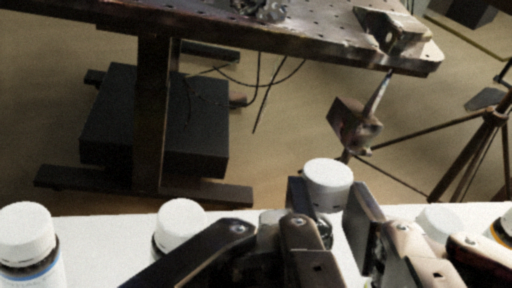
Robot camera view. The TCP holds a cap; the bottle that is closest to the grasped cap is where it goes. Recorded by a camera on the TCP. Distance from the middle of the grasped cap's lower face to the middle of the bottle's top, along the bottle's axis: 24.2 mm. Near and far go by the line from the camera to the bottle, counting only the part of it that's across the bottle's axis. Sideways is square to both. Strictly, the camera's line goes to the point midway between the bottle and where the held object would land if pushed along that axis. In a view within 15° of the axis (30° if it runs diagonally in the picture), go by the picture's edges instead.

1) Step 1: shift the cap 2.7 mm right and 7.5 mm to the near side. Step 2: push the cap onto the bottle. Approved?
No. That move goes the wrong way. Swing the cap's upper end 12° right and 5° to the near side, pivoting on its leading end. Shift the cap 2.7 mm right and 7.5 mm to the far side. Then slide it straight on.
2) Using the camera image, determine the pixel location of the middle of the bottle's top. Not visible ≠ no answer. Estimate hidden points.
(316, 223)
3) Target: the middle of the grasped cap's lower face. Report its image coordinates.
(322, 197)
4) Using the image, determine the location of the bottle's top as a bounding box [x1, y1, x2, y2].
[300, 210, 332, 237]
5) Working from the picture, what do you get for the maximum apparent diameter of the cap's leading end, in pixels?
51
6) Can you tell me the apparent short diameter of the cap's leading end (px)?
30
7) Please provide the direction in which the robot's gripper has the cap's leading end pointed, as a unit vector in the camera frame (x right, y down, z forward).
[-0.07, 0.85, 0.52]
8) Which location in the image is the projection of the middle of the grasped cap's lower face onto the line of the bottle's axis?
(333, 190)
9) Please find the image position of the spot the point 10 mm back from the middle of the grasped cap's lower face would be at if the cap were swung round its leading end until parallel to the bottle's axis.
(330, 181)
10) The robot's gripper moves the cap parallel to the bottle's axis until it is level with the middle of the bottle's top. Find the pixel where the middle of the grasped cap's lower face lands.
(306, 231)
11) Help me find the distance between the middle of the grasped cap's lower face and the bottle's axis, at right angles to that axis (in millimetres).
8.0
